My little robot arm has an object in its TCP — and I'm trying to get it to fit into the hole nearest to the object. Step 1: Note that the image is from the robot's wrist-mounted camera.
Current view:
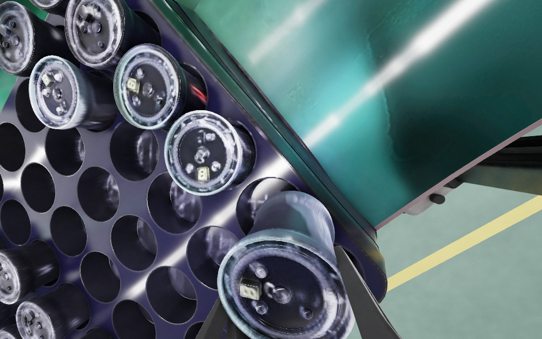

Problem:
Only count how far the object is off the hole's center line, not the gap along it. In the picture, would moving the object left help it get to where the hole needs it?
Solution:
Yes
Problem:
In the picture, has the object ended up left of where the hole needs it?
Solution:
No
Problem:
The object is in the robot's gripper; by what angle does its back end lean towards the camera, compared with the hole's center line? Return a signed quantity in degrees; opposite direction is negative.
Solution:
-6
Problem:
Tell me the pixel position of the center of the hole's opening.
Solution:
(270, 213)
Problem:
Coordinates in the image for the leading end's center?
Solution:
(293, 226)
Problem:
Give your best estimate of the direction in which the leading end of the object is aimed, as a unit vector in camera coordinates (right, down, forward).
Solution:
[0.22, -0.19, 0.96]
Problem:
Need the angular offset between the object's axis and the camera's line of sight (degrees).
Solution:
31
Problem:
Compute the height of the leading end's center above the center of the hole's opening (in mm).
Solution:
7.5
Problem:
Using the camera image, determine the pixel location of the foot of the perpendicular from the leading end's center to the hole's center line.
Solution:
(269, 216)
